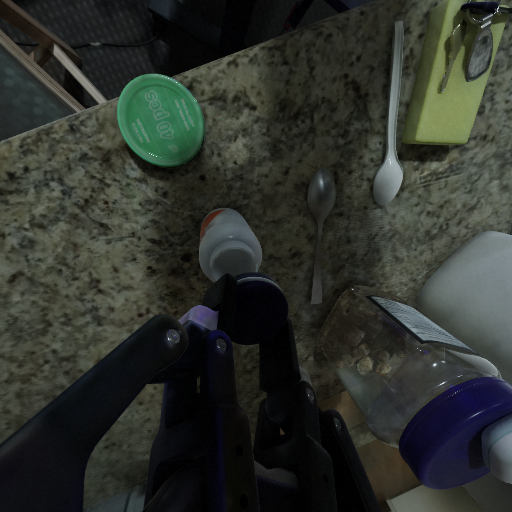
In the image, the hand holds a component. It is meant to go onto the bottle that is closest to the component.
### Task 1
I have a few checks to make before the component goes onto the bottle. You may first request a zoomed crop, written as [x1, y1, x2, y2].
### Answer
[170, 250, 310, 390]
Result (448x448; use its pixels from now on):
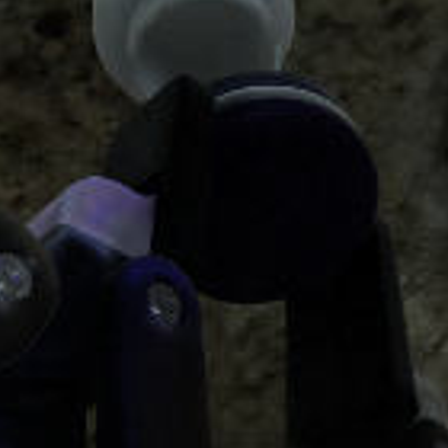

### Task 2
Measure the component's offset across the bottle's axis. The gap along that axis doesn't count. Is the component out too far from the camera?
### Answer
Yes

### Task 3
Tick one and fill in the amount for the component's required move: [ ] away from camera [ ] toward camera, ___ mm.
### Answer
Toward camera, 6.4 mm

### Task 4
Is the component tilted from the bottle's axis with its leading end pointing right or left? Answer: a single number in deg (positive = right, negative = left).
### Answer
0
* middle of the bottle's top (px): [206, 62]
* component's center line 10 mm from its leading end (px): [263, 199]
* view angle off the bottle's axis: 26°
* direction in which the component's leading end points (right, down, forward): [-0.20, -0.38, 0.91]
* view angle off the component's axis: 35°
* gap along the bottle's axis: 34.4 mm
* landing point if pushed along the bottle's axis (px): [227, 82]
